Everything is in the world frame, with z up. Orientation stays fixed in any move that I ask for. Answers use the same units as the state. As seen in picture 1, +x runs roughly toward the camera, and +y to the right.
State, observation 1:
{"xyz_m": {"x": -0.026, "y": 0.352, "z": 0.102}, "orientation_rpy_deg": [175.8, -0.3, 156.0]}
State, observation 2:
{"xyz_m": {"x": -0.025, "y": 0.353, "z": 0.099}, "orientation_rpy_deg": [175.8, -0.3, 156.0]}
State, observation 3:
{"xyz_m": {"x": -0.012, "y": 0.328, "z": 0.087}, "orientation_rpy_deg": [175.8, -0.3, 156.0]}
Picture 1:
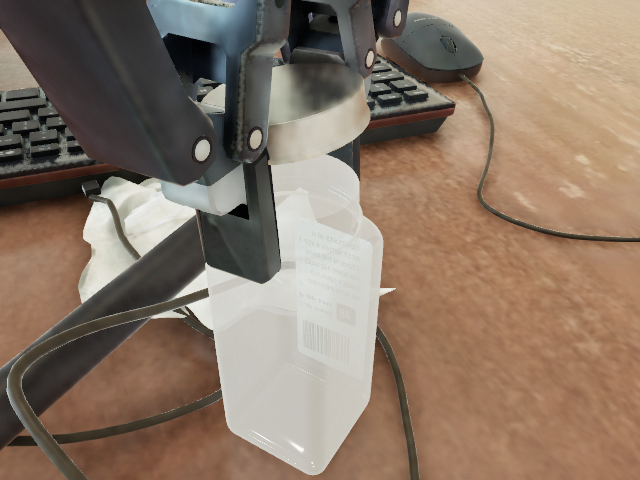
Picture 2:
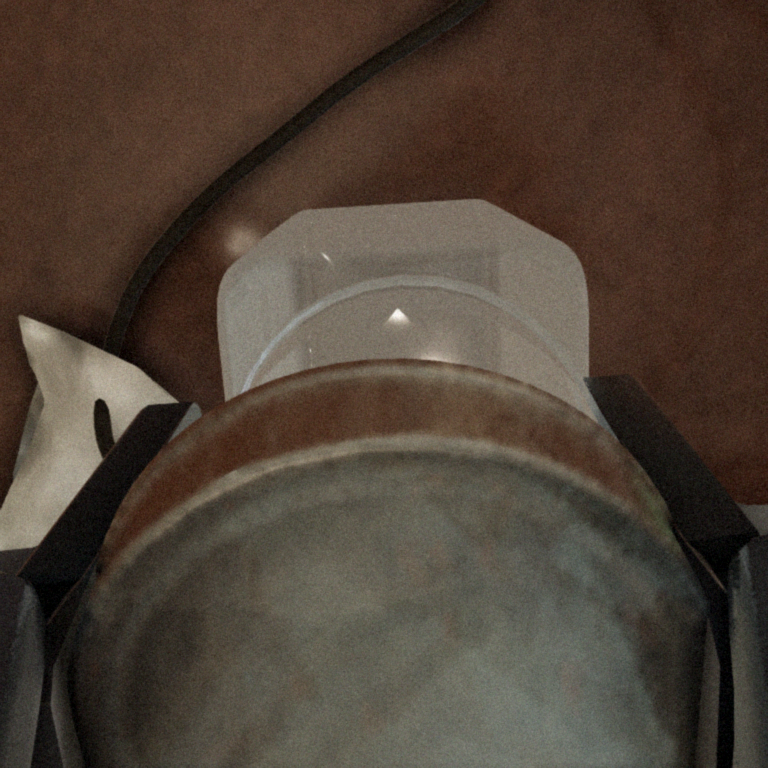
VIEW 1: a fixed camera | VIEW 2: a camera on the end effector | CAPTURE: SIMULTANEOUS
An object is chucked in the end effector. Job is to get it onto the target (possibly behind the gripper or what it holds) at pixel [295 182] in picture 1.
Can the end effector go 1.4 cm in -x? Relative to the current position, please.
{"x": -0.014, "y": 0.000, "z": 0.000}
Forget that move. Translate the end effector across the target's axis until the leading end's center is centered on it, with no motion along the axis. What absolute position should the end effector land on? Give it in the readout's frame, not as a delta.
{"x": -0.009, "y": 0.331, "z": 0.087}
